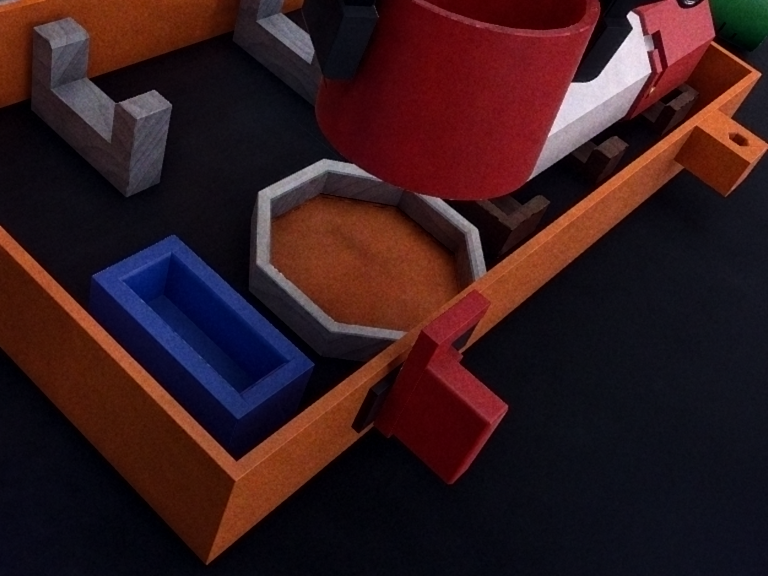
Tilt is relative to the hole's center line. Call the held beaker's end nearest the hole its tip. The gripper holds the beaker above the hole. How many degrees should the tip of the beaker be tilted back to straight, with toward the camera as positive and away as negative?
-4°
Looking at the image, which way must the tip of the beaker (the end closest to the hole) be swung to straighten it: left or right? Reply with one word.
left
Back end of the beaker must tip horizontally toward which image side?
Right
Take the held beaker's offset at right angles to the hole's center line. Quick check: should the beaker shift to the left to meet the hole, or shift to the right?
It should shift to the left.
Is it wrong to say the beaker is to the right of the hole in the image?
No
